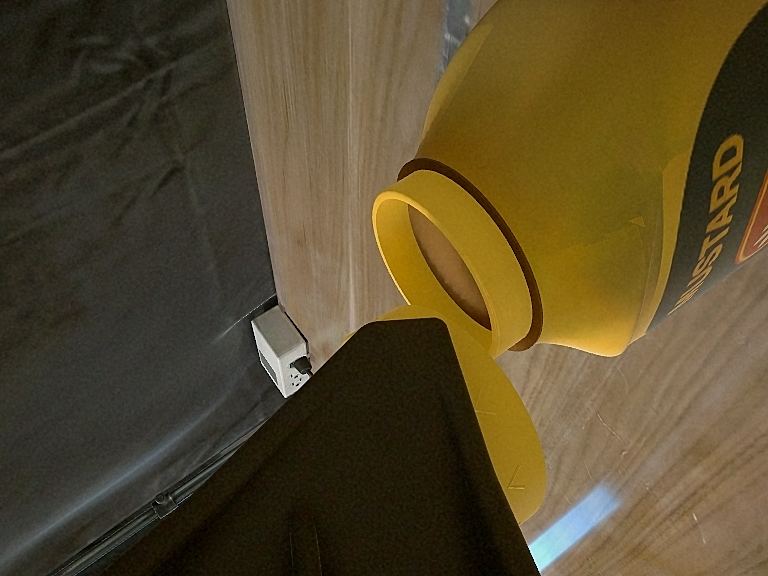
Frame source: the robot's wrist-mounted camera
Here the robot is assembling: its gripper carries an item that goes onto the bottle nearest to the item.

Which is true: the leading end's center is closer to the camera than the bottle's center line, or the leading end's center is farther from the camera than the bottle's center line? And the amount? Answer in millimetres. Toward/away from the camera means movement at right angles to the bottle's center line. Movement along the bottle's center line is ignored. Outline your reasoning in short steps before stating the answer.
Leading end at [455, 413], bottle at [430, 279]
Gap along the axis ≈ 11.8 mm
Pushed straight on, it lands at [508, 374]
Its miss has a component of 9.3 px closer to the camera
Scale that way ≈ 2.15 px/mm
Offset = 9.3 / 2.15 = 4.3 mm
So: Closer, 4.3 mm

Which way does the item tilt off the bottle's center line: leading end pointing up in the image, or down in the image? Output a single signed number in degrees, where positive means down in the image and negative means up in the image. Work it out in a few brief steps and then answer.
Leading end at [455, 413]
10 mm back along its center line: [409, 444]
If it were straight, that would be at [408, 447]
The difference has a component of 2.7 px up in the image
At about 6.26 px/mm, that's 2.7 / 6.26 = 0.4 mm
Its tail end leans asin(0.4 / 10) = 2° that way, so its leading end points down in the image
So: 2

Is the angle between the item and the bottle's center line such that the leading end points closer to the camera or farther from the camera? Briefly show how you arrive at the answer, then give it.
Leading end at [455, 413]
10 mm back along its center line: [409, 444]
If it were straight, that would be at [408, 447]
The difference has a component of 2.6 px closer to the camera
At about 1.55 px/mm, that's 2.6 / 1.55 = 1.7 mm
Its tail end leans asin(1.7 / 10) = 10° that way, so its leading end points farther from the camera
So: Farther
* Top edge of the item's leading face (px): [390, 311]
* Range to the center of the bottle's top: 14.5 cm
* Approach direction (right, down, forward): [0.80, -0.51, 0.32]
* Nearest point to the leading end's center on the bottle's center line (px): [377, 314]
